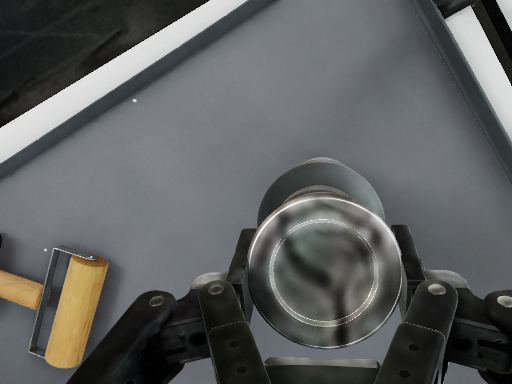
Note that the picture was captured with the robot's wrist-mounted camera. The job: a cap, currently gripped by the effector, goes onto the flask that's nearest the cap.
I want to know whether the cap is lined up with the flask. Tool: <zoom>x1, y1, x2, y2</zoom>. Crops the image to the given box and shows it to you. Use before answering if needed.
<zoom>240, 150, 440, 350</zoom>
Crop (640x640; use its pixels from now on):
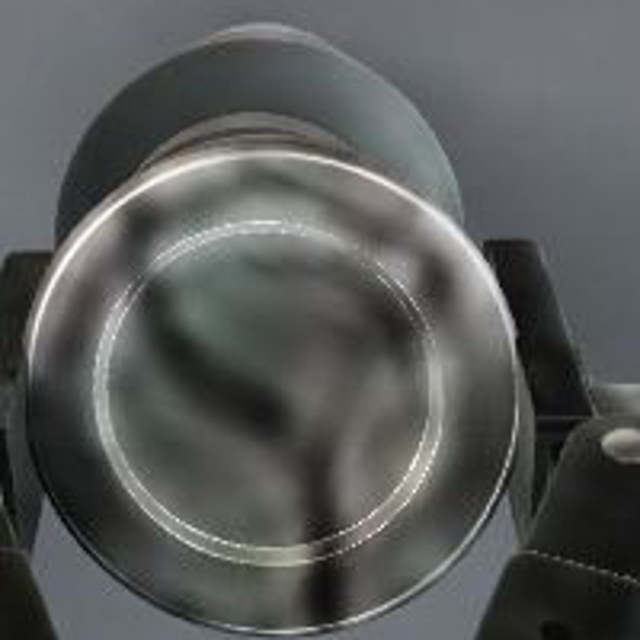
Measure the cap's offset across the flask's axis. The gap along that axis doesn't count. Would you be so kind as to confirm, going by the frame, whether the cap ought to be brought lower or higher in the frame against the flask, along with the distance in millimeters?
Higher, 2 mm
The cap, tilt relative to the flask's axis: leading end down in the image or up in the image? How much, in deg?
2.8° down
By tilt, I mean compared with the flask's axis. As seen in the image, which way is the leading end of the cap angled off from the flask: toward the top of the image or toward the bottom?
bottom
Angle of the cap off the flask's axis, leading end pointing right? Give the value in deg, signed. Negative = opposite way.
+0.4
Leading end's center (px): [266, 355]
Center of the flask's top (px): [252, 292]
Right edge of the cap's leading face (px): [496, 363]
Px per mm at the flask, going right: 7.0
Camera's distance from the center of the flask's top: 21.8 cm
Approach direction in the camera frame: [0.15, -0.09, 0.99]
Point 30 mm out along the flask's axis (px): [249, 338]
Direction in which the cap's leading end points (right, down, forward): [0.15, -0.04, 0.99]
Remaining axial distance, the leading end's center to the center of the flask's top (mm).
Hard to tell when looking along the axis: roughly 8 to 31 mm. A look from the side would settle it.
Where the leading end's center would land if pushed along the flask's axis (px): [267, 309]
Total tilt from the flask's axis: 2.8°
